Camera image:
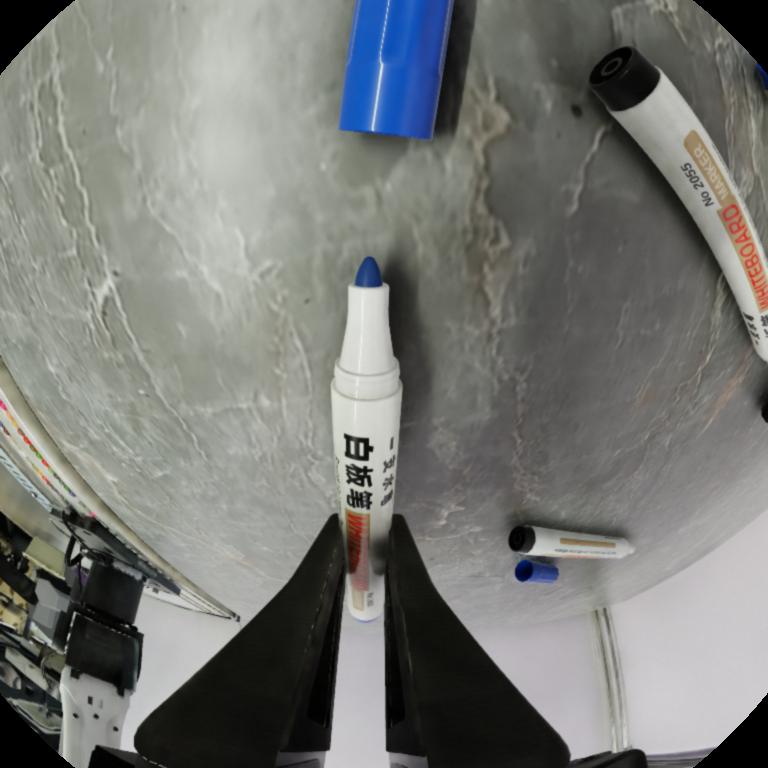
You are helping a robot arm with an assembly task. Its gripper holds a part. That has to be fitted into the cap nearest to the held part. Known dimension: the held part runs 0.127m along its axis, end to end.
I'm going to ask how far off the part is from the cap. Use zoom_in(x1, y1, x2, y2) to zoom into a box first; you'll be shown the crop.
zoom_in(210, 10, 600, 400)
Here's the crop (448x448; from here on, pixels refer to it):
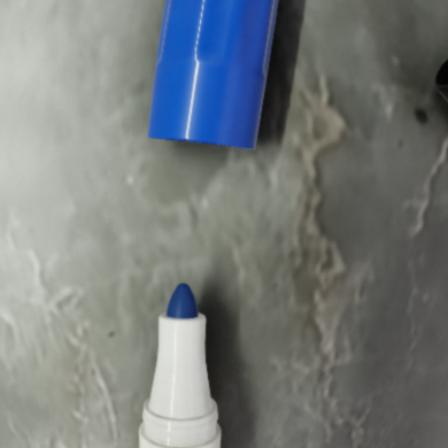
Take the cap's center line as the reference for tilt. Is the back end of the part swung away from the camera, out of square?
No
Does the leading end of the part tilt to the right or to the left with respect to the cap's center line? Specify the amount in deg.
4.5 deg left
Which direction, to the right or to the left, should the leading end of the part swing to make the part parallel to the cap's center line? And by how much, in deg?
4.5 deg right
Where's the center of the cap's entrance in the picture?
[201, 142]
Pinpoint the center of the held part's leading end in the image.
[183, 282]
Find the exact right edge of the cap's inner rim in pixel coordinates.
[248, 149]
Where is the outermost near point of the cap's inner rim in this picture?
[201, 142]
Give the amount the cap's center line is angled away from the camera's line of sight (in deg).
89.5
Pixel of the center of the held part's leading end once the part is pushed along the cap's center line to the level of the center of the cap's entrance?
[200, 142]
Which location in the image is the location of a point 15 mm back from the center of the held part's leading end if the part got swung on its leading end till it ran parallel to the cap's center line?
[174, 369]
